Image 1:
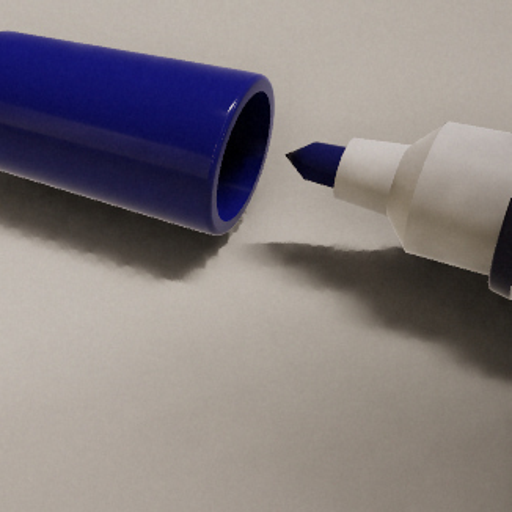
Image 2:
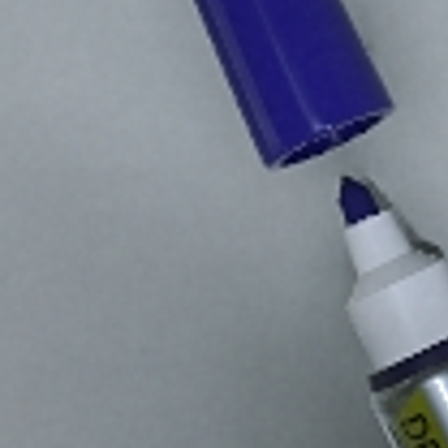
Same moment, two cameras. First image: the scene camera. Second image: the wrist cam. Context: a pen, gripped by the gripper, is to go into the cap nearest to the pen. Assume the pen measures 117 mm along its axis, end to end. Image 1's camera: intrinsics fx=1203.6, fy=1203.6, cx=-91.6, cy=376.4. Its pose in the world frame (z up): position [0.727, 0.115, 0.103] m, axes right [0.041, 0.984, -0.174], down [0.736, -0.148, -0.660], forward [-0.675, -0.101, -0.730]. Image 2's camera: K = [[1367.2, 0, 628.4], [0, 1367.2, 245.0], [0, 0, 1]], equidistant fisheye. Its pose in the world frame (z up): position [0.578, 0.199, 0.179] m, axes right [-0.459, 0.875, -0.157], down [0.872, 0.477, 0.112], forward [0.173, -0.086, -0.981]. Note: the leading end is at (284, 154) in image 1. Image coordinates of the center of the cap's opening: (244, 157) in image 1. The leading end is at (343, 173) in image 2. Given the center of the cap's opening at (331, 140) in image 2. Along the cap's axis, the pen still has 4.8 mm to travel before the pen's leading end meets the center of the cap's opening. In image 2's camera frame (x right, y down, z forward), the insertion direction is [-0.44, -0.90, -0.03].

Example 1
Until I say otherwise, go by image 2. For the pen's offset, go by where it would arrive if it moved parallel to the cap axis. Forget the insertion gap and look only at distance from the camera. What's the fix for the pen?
Move it away from the camera.
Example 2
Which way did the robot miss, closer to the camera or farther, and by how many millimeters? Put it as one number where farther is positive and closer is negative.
-1.6 mm
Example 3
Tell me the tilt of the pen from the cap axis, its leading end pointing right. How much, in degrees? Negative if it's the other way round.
0
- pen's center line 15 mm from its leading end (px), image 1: (418, 185)
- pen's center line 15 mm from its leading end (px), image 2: (392, 277)
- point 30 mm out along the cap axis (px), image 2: (430, 345)
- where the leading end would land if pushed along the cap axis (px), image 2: (327, 140)
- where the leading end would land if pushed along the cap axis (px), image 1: (244, 145)
